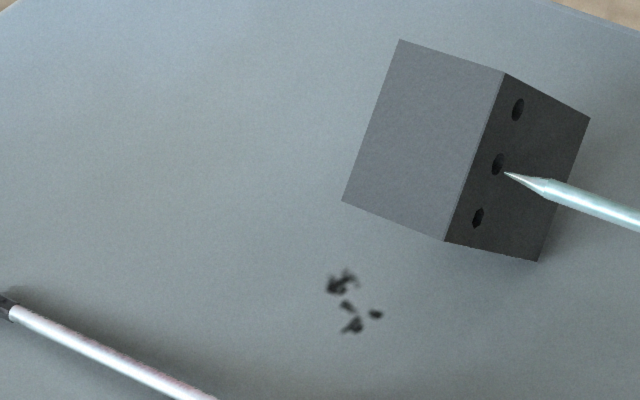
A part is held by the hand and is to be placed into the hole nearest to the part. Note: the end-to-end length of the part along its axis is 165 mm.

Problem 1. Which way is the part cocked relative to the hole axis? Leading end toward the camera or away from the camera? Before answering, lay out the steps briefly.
If it were straight, the part would be seen about 66° from end-on
It's seen about 71° from end-on
Its back end leans 71 - 66 = 5° away from the camera, so its leading end points toward the camera
So: toward
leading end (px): (507, 173)
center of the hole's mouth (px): (497, 164)
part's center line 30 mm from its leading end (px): (607, 209)
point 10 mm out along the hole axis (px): (529, 175)
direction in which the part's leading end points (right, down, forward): [-0.84, -0.33, 0.44]
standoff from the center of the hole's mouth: 3.4 mm
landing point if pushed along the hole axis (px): (496, 169)
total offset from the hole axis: 1.6 mm
